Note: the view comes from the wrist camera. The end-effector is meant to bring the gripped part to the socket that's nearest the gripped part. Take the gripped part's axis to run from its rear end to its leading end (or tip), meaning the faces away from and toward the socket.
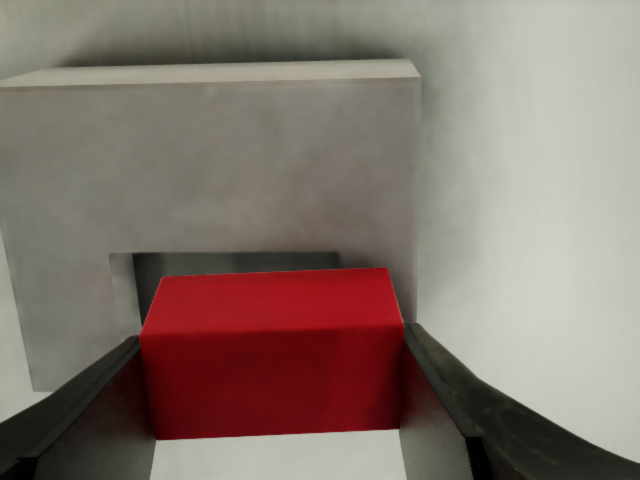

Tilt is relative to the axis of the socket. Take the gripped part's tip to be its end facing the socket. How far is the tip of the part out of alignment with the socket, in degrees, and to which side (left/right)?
6 degrees, left

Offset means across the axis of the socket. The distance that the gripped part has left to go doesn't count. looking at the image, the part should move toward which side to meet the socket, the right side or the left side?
the left side

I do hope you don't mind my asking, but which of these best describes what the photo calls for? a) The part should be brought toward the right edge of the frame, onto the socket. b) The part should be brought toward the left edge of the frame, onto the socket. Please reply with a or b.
b

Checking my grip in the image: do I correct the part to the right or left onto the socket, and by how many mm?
Left, 12.0 mm
